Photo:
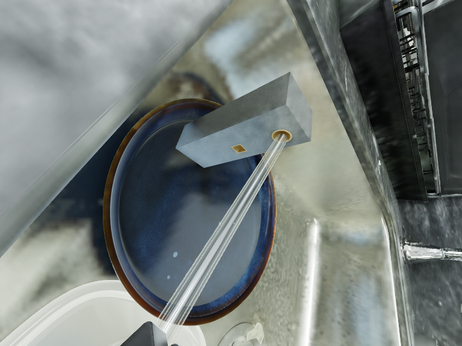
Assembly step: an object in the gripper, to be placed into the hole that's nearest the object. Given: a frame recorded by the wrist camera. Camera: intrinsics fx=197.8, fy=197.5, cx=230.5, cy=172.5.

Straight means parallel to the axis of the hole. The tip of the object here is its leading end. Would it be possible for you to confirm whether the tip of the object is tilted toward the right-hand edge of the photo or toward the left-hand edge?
It is tilted toward the right-hand edge.
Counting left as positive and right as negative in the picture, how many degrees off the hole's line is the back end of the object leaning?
13°
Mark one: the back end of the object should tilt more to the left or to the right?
right
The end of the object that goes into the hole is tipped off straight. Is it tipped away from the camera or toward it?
away
